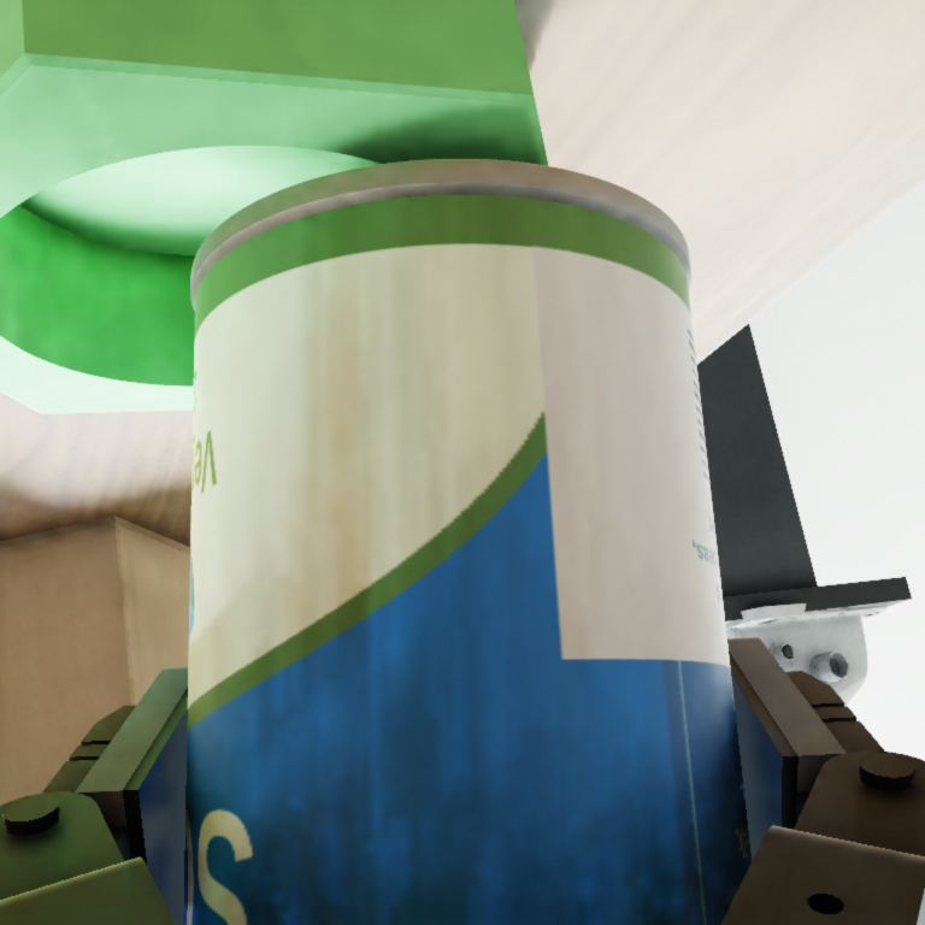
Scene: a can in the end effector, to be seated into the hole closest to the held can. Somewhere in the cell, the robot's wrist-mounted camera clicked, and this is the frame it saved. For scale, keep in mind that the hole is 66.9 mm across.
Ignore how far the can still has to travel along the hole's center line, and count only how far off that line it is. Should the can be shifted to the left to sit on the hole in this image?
Yes

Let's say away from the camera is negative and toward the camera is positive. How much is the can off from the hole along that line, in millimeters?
+2.0 mm

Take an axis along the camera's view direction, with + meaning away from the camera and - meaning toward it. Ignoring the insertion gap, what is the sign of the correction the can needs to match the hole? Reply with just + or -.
+

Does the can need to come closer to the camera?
No.

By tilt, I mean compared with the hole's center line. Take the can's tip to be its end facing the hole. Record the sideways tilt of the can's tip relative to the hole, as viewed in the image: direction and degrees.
Right, 6°

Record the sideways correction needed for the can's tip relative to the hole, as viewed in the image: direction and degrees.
Left, 6°

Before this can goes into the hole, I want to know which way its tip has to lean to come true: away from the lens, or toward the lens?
Away from the lens
